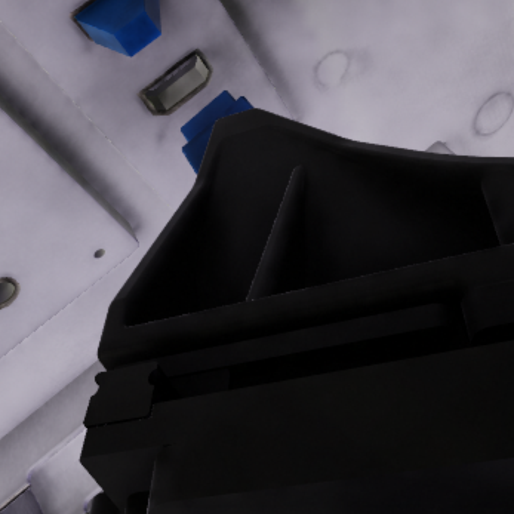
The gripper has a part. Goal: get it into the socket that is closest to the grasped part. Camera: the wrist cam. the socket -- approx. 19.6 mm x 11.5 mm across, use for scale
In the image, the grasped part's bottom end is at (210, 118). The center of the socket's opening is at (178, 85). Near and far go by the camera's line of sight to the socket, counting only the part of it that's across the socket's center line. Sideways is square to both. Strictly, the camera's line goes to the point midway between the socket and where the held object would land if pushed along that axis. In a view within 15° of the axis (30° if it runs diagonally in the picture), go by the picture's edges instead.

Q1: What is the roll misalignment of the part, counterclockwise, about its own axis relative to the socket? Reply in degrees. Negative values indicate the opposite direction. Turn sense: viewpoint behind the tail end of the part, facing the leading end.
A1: +4

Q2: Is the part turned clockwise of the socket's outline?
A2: No.

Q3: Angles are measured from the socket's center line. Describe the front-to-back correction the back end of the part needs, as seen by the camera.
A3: Leaning away from the camera

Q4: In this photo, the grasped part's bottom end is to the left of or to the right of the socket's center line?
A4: right

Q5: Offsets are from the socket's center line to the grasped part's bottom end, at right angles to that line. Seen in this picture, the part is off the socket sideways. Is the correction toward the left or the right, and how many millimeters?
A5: Toward the left, 1.8 mm

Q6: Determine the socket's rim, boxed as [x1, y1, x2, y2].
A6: [145, 55, 208, 111]

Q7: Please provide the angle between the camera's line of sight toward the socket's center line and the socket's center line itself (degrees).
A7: 42

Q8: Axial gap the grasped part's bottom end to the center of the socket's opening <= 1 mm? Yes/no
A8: no

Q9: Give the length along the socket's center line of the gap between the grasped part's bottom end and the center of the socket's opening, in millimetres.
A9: 17.7

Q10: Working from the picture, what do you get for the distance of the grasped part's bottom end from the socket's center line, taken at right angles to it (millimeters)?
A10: 2.0
